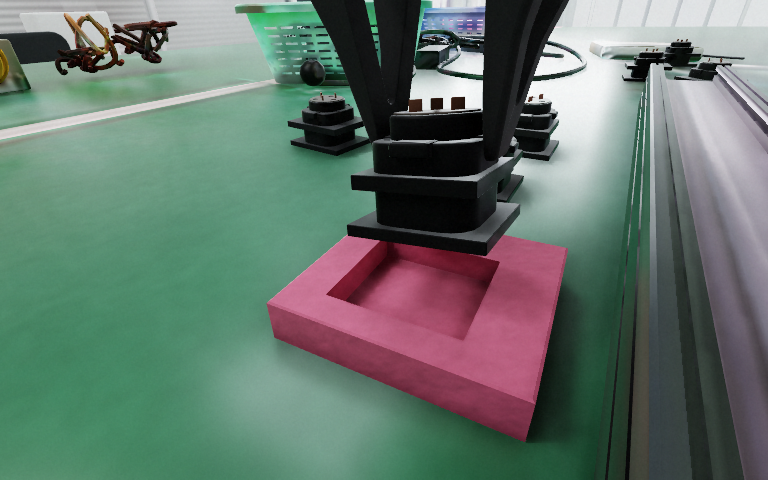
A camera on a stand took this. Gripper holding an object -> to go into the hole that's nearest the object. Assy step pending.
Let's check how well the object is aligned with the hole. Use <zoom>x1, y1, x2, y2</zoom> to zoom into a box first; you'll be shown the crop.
<zoom>320, 40, 700, 420</zoom>
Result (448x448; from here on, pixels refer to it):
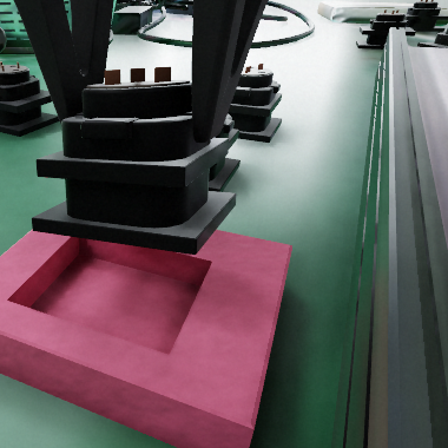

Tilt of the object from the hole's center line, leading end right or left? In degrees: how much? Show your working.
Leading end at (138, 217)
30 mm back along its center line: (137, 106)
If it were straight, that would be at (144, 110)
The difference has a component of 6.3 px left
At about 4.02 px/mm, that's 6.3 / 4.02 = 1.6 mm
Its top leans asin(1.6 / 30) = 3° that way, so its leading end points right
Final answer: Right, 3 degrees

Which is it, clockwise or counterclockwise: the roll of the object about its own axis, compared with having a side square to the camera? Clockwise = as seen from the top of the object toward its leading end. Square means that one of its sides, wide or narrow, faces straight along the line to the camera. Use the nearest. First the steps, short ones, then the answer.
Across its leading end, its midline runs from (70, 210) to (218, 227)
Square to the camera, that would run from (60, 218) to (220, 216)
So it's rolled about 23° clockwise
Final answer: Clockwise

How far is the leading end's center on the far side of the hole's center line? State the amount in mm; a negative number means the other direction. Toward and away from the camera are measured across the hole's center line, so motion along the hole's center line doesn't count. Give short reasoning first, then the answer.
Leading end at (138, 217), hole at (114, 279)
Gap along the axis ≈ 17.4 mm
Pushed straight in, it lands at (135, 269)
Its miss has a component of 11.9 px farther from the camera
Scale that way ≈ 1.99 px/mm
Offset = 11.9 / 1.99 = 6.0 mm
Final answer: 6.0

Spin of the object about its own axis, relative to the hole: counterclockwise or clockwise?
Clockwise

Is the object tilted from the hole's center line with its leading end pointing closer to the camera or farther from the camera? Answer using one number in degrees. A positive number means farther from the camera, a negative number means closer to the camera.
-11

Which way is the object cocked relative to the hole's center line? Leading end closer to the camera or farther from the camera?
Closer
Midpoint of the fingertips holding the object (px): (139, 134)
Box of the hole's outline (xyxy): [6, 229, 212, 354]
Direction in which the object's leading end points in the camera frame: [0.05, 0.94, 0.34]
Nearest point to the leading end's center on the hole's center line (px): (116, 227)
